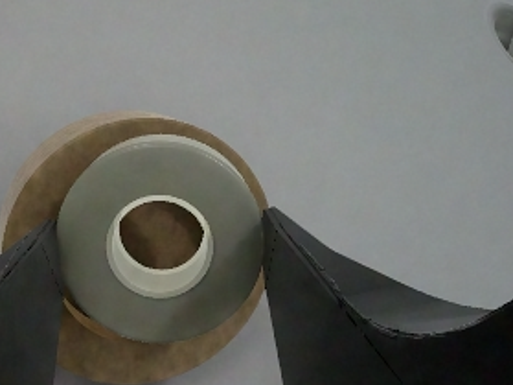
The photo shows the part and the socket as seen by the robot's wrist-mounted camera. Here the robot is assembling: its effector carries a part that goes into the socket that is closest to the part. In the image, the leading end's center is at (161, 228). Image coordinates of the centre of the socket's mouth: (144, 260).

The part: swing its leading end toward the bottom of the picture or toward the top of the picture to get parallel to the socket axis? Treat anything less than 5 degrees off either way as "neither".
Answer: neither

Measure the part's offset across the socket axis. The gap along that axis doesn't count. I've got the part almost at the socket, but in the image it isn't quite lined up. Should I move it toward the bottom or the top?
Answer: bottom

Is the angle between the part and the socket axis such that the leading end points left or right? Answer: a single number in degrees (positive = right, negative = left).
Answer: 18
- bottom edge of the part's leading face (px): (161, 317)
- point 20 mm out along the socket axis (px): (165, 285)
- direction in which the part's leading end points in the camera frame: [0.05, -0.10, 0.99]
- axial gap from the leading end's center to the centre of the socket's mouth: 12.0 mm
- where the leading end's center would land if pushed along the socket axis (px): (149, 216)
